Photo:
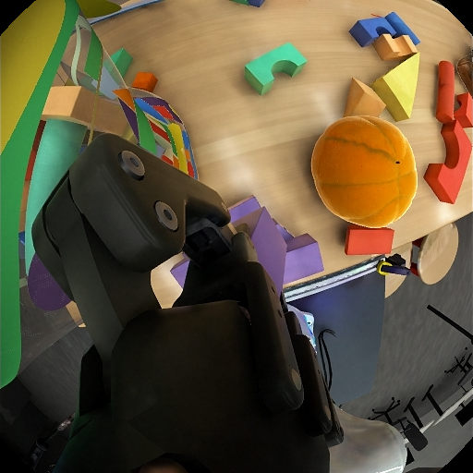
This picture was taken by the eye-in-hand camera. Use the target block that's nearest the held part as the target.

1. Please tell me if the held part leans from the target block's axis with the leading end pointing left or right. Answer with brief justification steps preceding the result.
Leading end at [236, 244]
10 mm back along its center line: [232, 250]
If it were straight, that would be at [235, 248]
The difference has a component of 3.1 px left
At about 1.29 px/mm, that's 3.1 / 1.29 = 2.4 mm
Its rear end leans asin(2.4 / 10) = 14° that way, so its leading end points right
Final answer: right
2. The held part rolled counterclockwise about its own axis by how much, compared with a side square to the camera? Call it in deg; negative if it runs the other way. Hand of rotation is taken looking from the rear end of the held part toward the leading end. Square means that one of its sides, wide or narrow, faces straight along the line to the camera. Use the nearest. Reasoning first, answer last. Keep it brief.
Across its leading end, its midline runs from [224, 226] to [247, 261]
Square to the camera, that would run from [216, 234] to [255, 255]
So it's rolled about 33° clockwise
Final answer: -33
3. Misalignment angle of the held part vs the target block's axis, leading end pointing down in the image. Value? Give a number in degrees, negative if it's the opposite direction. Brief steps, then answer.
Leading end at [236, 244]
10 mm back along its center line: [232, 250]
If it were straight, that would be at [235, 248]
The difference has a component of 2.4 px down in the image
At about 1.22 px/mm, that's 2.4 / 1.22 = 2.0 mm
Its rear end leans asin(2.0 / 10) = 12° that way, so its leading end points up in the image
Final answer: -12
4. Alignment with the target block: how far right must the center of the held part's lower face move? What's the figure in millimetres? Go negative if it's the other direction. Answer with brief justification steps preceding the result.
Leading end at [236, 244], target block at [234, 225]
Gap along the axis ≈ 81.8 mm
Pushed straight on, it lands at [236, 224]
Its miss has a component of 2.2 px right
Scale that way ≈ 0.84 px/mm
Offset = 2.2 / 0.84 = 2.6 mm
Final answer: -2.6
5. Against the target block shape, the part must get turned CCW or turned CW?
CW
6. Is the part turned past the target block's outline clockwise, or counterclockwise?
counterclockwise
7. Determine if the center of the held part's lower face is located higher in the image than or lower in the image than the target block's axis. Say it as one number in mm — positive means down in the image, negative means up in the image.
-1.2
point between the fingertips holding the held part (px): [248, 258]
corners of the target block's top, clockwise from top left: [199, 227], [255, 195], [270, 223], [215, 253]
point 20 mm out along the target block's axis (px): [234, 229]
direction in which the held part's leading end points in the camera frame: [0.25, -0.43, 0.87]
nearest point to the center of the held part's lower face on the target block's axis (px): [232, 245]
